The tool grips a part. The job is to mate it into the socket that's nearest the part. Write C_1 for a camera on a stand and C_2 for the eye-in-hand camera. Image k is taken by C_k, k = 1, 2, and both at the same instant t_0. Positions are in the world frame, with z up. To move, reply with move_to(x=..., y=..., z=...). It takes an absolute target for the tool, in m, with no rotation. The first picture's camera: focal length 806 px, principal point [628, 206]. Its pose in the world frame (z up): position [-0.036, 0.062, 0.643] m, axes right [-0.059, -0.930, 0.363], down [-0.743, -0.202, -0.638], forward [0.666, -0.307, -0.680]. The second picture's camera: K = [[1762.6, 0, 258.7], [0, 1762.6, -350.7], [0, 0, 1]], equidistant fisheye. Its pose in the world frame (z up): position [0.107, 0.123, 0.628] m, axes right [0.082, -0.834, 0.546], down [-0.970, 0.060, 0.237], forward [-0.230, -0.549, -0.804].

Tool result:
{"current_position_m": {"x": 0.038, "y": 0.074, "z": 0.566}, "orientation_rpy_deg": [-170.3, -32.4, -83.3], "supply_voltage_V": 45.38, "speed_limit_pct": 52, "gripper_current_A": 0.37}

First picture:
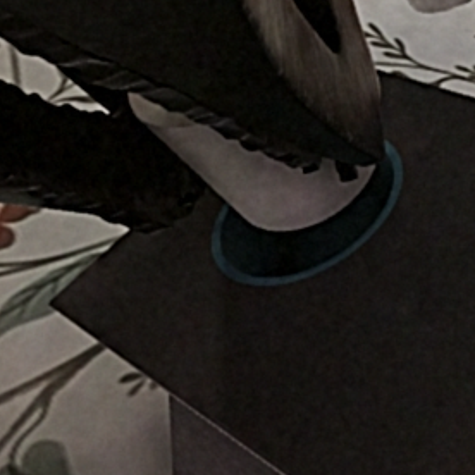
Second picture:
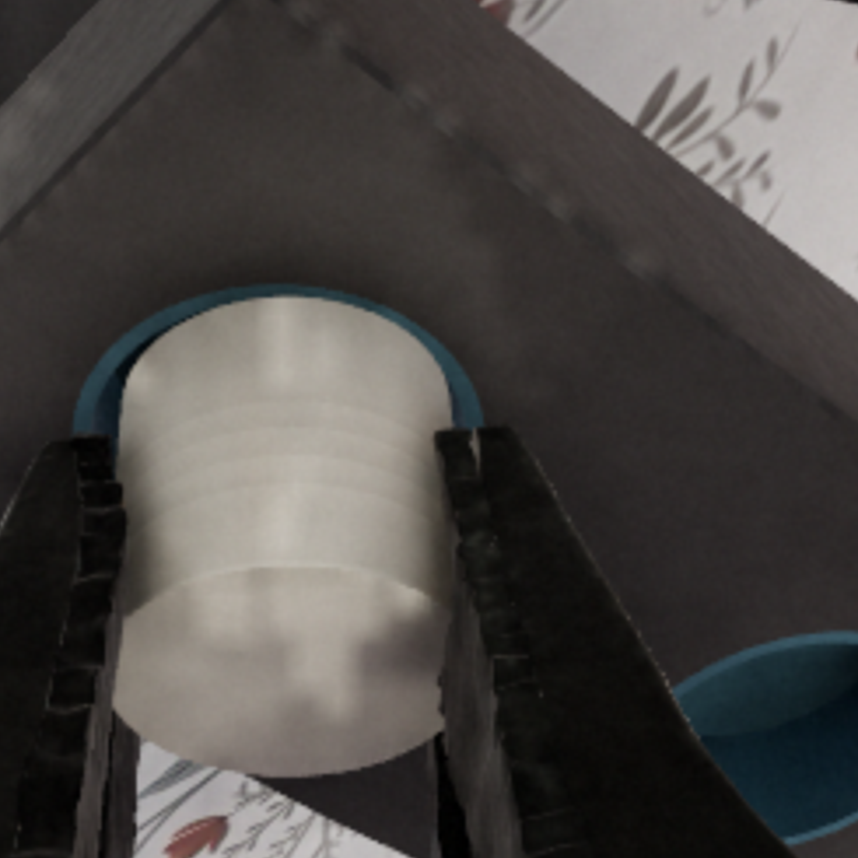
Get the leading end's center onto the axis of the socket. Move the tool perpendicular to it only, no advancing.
move_to(x=0.033, y=0.074, z=0.566)
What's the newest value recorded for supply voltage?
45.38 V
